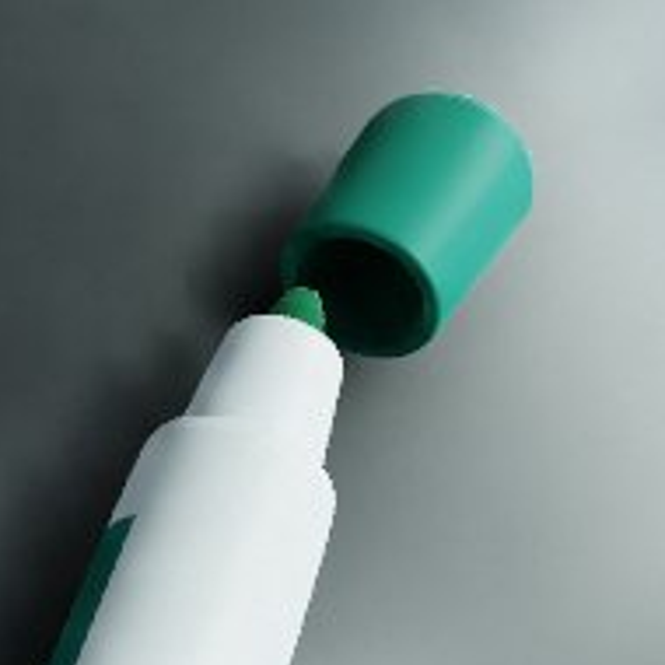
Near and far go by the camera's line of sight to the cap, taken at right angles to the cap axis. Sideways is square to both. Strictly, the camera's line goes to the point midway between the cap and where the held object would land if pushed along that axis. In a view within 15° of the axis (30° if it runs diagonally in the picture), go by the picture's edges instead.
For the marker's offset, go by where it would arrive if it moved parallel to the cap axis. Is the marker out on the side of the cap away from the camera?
No
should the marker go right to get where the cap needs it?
yes
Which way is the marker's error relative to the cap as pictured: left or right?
Left
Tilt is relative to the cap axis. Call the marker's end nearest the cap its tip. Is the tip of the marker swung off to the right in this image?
No.
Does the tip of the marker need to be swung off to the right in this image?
Yes.
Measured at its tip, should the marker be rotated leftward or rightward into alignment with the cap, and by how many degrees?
Rightward, 15°
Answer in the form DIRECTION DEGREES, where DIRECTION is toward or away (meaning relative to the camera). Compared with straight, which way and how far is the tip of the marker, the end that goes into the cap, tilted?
toward 3
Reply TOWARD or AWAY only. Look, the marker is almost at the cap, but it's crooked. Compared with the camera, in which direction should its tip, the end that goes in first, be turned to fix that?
AWAY
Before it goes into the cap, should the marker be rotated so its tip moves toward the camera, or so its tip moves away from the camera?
It should be rotated so its tip moves away from the camera.
